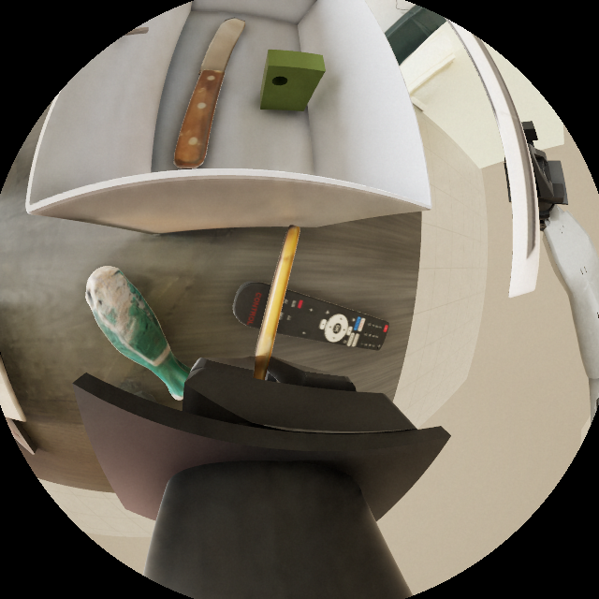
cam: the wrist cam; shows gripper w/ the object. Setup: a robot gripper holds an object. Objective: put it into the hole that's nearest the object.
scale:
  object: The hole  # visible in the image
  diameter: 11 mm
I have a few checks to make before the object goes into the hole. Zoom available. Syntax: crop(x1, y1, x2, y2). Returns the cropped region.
crop(130, 40, 420, 330)
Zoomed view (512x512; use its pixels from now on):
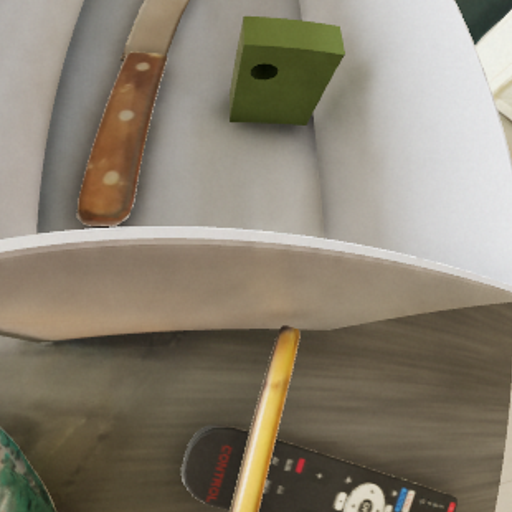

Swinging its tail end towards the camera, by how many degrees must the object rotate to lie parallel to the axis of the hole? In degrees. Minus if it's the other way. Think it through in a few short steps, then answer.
If it were straight, the object would be seen about 85° from end-on
It's seen about 78° from end-on
Its tail end leans 85 - 78 = 7° closer to the camera, so its leading end points farther from the camera
Answer: -7

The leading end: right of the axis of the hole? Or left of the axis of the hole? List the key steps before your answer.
Leading end at (290, 328), hole at (264, 71)
Gap along the axis ≈ 112.7 mm
Pushed straight in, it lands at (273, 71)
Its miss has a component of 9.3 px right
Scale that way ≈ 2.53 px/mm
Offset = 9.3 / 2.53 = 3.7 mm
Answer: right
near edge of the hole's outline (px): (263, 63)
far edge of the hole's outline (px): (264, 79)
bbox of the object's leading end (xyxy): [280, 325, 301, 331]
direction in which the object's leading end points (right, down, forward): [0.25, -0.96, -0.11]
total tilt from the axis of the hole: 20 deg
